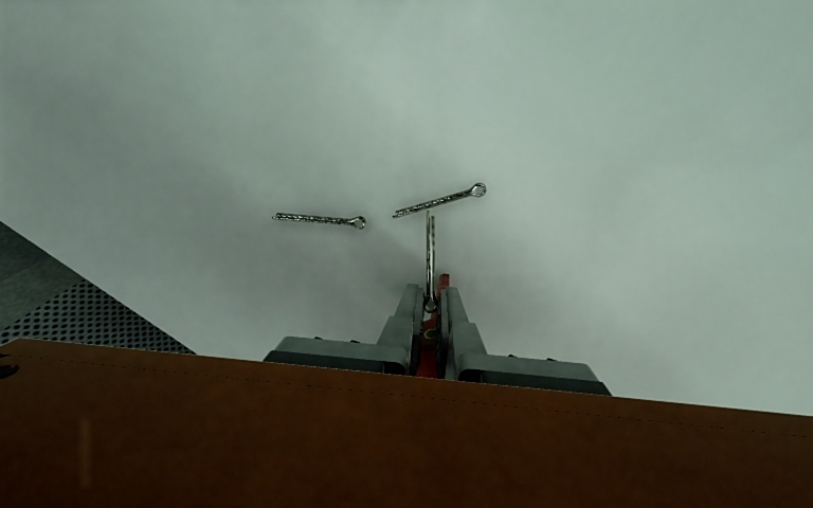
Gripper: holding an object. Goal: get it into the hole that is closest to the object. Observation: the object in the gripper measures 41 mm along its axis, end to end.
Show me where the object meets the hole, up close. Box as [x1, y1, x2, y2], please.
[360, 220, 500, 360]
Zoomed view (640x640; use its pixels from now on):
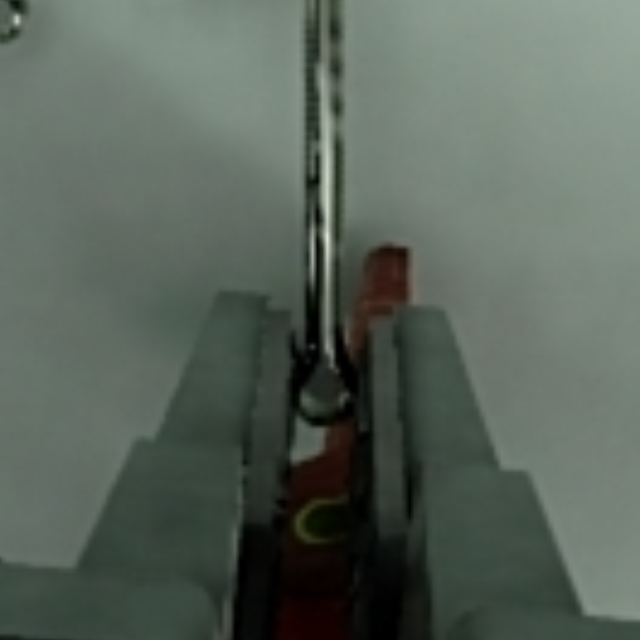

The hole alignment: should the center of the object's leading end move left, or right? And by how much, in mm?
right, 1.4 mm

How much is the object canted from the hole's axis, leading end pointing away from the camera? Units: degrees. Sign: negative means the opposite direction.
+1

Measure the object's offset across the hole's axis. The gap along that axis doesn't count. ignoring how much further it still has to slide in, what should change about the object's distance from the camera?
make it farther

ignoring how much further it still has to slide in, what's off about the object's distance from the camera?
it's too close

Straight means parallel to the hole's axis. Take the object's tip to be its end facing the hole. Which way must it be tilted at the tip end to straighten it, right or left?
right

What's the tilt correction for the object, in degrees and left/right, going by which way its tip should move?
9° right
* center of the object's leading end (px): x=324, y=425
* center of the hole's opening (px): x=357, y=516
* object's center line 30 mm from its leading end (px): x=324, y=84
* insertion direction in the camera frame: [0.18, 0.95, 0.26]
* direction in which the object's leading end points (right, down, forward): [0.02, 0.96, 0.27]
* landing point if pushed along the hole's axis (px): x=343, y=530
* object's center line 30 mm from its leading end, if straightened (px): x=263, y=90
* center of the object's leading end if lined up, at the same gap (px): x=338, y=412
